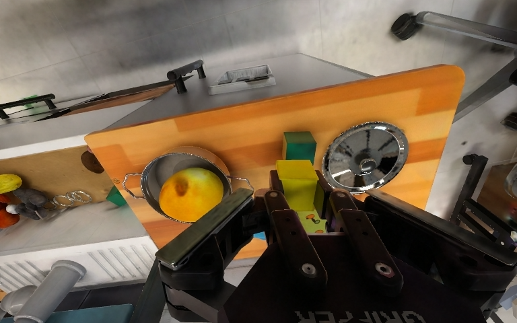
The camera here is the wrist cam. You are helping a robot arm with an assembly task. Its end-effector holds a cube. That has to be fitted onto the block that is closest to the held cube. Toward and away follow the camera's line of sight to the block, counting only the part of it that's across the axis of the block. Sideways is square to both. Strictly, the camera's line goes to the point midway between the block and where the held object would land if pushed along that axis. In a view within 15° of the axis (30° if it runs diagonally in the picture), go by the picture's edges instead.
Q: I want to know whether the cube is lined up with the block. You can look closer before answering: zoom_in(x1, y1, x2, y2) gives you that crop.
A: zoom_in(240, 100, 340, 200)
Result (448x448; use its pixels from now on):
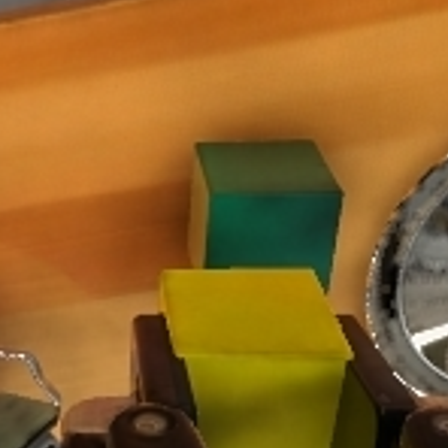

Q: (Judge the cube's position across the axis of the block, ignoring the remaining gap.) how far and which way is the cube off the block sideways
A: 13 mm left

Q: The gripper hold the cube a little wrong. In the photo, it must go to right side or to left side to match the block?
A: Right side

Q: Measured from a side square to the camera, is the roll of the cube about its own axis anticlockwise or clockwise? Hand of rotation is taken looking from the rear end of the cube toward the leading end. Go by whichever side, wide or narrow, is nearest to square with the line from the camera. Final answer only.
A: clockwise

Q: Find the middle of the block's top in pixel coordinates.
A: (270, 253)

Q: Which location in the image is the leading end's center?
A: (230, 337)

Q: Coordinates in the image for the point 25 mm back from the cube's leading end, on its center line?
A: (252, 418)

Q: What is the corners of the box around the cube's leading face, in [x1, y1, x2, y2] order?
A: [154, 266, 314, 402]

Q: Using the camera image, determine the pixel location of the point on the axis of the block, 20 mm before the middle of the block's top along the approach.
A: (289, 301)

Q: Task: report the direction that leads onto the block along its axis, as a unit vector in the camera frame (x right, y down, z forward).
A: [-0.01, -0.51, 0.86]

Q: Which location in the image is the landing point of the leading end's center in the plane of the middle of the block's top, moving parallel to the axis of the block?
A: (209, 256)

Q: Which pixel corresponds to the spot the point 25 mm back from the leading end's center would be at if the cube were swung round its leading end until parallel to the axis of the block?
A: (253, 421)
